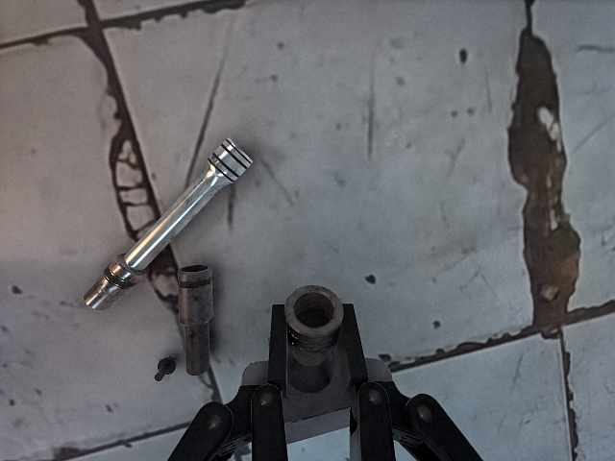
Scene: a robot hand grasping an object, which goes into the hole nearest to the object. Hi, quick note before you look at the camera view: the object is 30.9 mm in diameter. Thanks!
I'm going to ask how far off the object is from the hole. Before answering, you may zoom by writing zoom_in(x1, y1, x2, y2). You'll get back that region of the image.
zoom_in(230, 270, 400, 440)
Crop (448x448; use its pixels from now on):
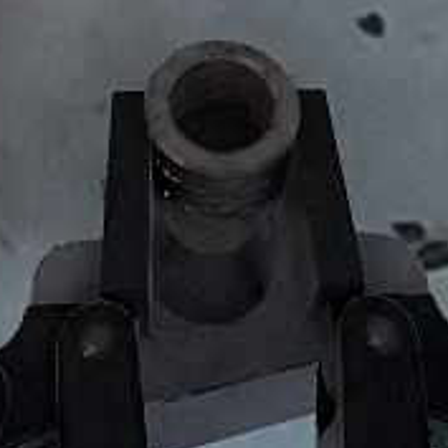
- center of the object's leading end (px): (212, 204)
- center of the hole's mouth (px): (208, 248)
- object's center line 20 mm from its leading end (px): (216, 160)
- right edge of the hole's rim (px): (276, 258)
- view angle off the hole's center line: 26°
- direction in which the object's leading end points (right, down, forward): [-0.04, 0.79, 0.62]
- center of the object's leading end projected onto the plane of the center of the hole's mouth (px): (210, 217)

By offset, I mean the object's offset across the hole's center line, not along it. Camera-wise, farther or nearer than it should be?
Farther

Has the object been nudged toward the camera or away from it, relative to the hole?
Away from it

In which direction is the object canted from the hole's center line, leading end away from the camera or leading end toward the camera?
away
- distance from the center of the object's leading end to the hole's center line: 7.3 mm
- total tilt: 3°
